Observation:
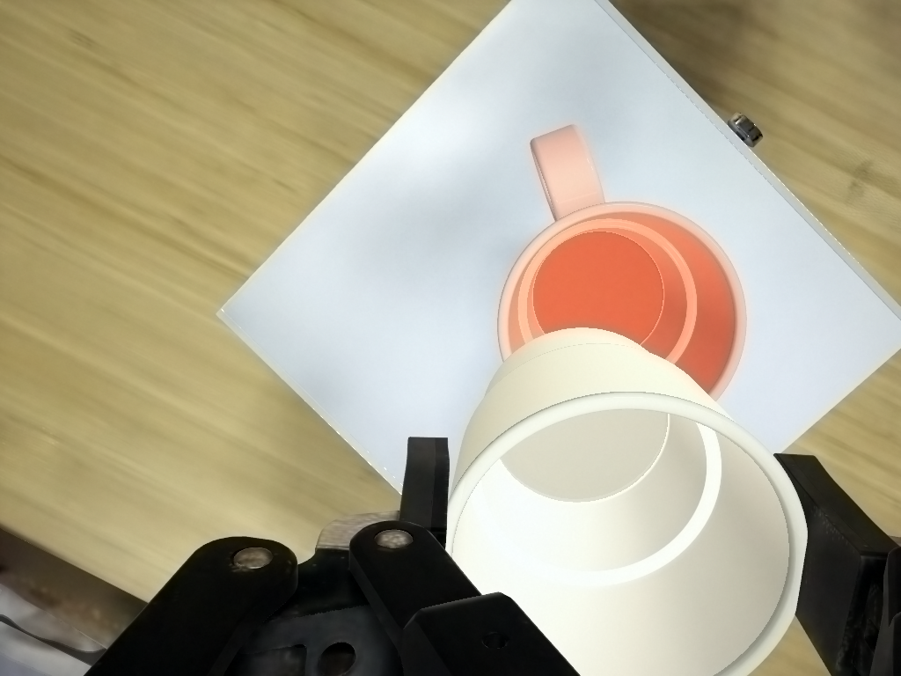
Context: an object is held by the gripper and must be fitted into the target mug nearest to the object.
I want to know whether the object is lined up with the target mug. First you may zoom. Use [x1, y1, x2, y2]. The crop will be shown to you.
[290, 116, 850, 676]
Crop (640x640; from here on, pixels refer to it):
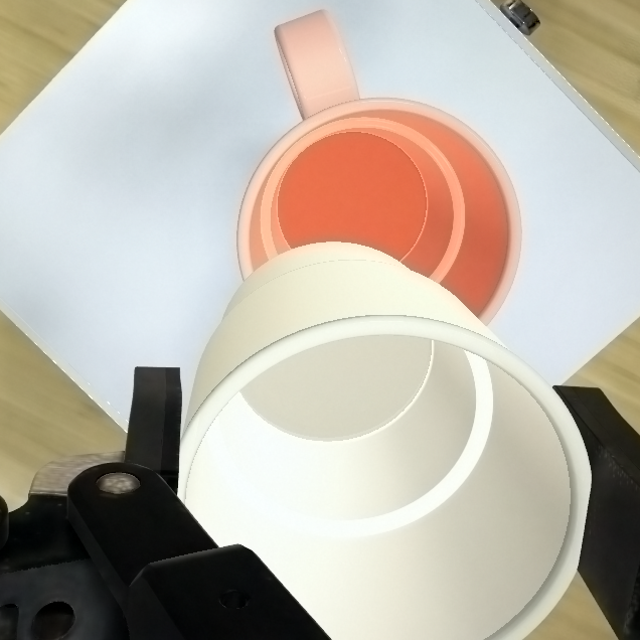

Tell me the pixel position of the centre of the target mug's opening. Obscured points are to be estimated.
[378, 240]

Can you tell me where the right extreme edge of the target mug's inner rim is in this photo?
[511, 242]

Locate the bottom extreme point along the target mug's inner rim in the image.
[373, 366]

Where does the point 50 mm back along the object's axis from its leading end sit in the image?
[362, 463]

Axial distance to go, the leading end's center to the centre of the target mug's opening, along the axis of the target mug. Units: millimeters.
Can't tell exactly when looking along the axis: about 4 to 28 mm. A side view would settle it.

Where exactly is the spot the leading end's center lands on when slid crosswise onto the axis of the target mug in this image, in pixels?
[386, 251]

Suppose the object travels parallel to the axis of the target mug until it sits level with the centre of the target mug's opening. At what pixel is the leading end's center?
[324, 329]

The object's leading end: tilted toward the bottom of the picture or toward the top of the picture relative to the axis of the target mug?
up

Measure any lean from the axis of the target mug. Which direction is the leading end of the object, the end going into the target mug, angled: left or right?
left

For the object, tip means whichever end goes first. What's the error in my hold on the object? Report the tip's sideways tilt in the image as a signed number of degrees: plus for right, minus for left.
-2°

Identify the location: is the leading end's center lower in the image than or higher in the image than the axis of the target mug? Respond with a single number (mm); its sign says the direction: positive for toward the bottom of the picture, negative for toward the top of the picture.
20

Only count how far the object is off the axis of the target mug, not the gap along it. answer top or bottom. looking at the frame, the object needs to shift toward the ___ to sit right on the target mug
top

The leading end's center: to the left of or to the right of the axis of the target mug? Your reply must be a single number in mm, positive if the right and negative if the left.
-11
